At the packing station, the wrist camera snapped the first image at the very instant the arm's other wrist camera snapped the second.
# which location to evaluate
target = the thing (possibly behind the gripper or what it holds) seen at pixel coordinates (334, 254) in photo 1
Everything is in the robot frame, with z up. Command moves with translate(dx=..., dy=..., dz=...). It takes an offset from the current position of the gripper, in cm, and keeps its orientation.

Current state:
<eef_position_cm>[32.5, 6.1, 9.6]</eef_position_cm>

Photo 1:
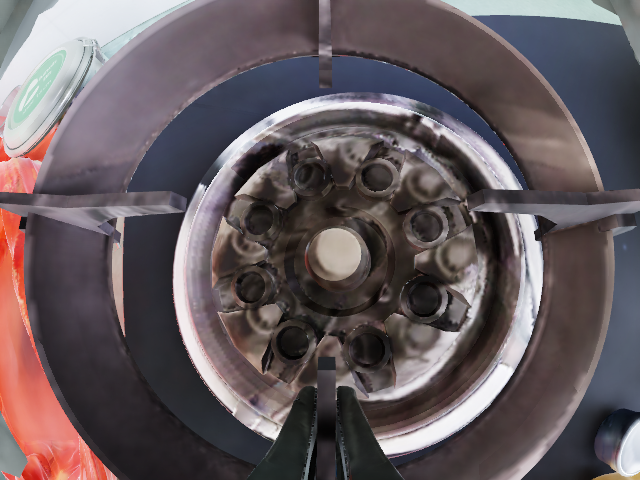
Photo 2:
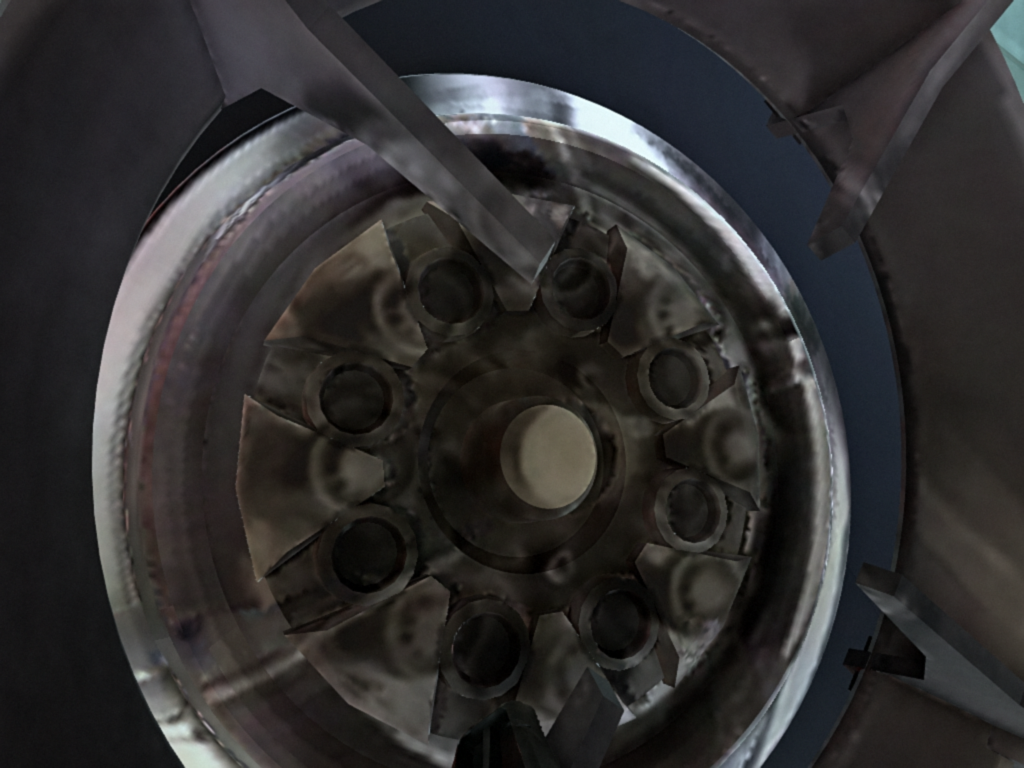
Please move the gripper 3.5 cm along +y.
translate(dx=0.0, dy=3.5, dz=0.0)
